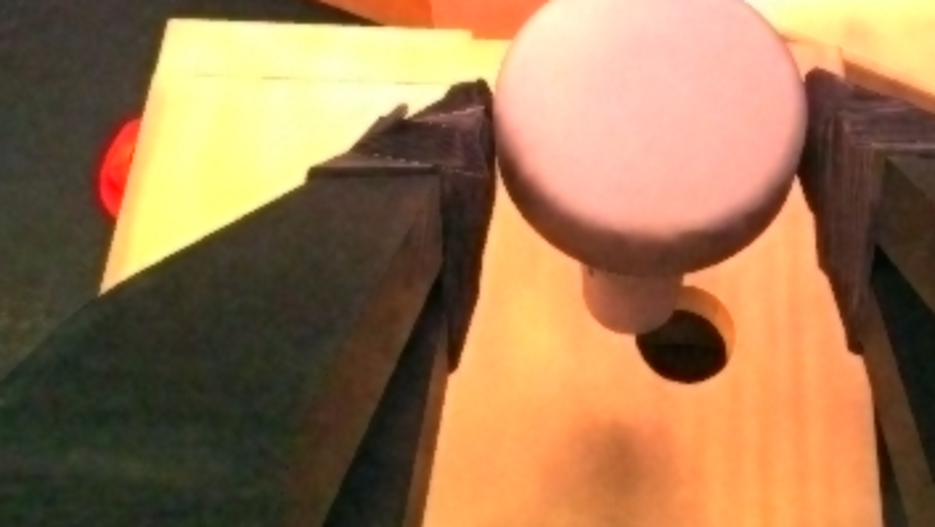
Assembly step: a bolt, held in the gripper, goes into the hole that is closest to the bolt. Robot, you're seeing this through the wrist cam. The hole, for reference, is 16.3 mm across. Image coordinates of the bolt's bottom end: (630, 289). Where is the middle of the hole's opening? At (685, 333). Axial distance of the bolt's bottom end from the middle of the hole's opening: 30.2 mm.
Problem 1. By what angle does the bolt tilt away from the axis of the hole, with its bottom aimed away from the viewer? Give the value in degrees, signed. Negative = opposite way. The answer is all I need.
-1
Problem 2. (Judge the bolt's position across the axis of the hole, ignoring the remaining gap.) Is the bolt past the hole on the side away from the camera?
No
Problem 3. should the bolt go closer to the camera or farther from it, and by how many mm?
farther from the camera, 6.1 mm
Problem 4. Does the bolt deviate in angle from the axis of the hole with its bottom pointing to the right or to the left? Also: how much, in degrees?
1 deg right
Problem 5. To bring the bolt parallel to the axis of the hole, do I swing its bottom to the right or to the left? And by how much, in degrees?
1 deg left
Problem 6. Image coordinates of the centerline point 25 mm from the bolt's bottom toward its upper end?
(638, 214)
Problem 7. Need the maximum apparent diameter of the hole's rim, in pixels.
102
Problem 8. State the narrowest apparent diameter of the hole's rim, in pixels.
96
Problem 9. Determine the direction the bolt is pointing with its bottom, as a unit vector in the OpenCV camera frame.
[-0.01, 0.55, 0.83]
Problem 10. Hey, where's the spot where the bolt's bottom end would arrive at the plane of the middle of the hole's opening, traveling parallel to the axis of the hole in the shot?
(621, 356)
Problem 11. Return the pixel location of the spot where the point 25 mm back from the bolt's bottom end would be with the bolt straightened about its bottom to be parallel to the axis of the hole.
(640, 217)
